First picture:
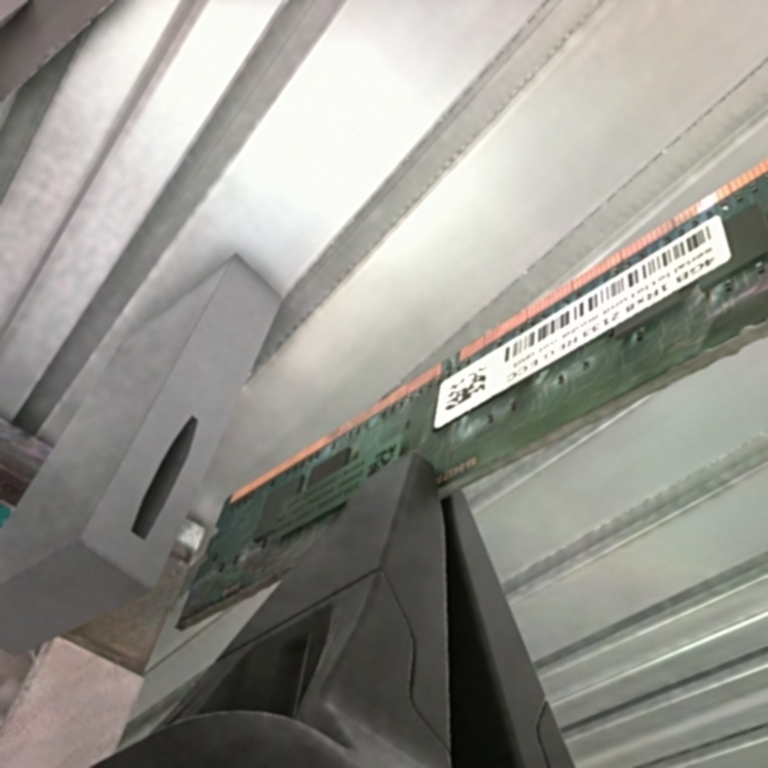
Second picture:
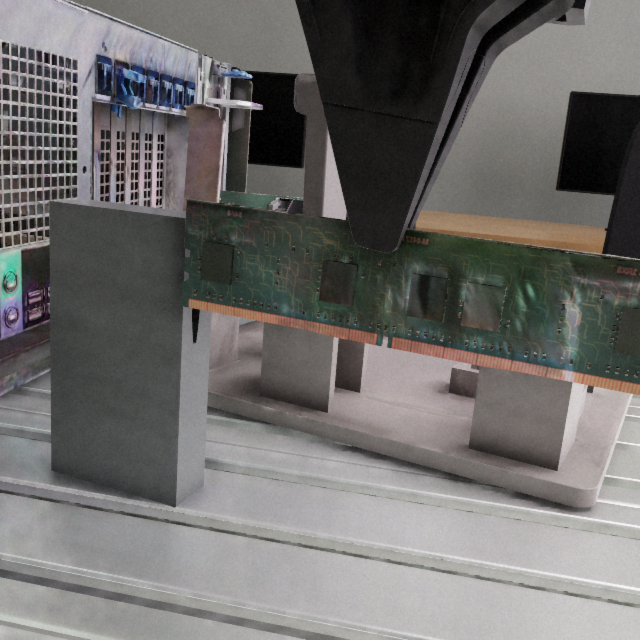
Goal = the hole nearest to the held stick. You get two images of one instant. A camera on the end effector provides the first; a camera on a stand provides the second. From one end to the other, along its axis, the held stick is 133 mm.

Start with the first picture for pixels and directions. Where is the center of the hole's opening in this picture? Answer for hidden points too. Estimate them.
[168, 472]

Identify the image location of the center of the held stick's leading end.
[204, 560]

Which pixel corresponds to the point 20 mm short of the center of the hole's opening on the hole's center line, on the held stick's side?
[232, 434]

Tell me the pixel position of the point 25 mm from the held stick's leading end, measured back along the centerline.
[290, 511]

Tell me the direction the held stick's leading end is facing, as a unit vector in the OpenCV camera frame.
[-0.71, 0.45, 0.54]

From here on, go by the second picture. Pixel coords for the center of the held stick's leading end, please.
[184, 253]

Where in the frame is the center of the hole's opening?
[196, 293]

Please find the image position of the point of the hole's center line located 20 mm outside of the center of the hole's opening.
[254, 302]

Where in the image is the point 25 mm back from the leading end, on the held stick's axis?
[264, 266]

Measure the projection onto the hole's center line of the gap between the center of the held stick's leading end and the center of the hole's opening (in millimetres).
3.5 mm

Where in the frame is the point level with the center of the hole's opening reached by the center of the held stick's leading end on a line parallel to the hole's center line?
[174, 251]

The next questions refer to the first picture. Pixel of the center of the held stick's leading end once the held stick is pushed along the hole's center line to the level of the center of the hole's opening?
[193, 566]

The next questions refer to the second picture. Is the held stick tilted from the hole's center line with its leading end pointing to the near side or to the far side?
near side

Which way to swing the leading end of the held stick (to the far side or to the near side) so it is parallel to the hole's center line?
far side

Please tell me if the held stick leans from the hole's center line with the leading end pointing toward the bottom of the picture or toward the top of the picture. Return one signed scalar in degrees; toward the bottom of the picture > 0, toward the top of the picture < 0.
-1

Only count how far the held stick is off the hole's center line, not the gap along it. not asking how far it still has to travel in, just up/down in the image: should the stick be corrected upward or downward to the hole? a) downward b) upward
a

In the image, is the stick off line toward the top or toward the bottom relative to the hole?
Toward the top

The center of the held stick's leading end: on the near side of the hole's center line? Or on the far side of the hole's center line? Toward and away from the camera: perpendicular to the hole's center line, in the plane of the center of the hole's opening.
near side

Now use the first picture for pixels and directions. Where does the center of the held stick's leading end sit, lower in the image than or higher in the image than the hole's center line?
lower

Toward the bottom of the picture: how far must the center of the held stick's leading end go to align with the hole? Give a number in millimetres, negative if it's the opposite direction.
-18.4
